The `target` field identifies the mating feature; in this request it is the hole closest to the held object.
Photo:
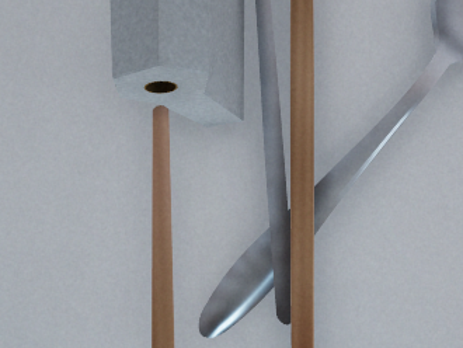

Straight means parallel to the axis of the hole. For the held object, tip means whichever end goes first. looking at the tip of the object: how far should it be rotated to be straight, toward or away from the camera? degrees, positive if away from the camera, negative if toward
-7°

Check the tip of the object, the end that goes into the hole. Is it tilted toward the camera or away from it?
Away from it

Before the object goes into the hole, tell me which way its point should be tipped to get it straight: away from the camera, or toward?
Toward
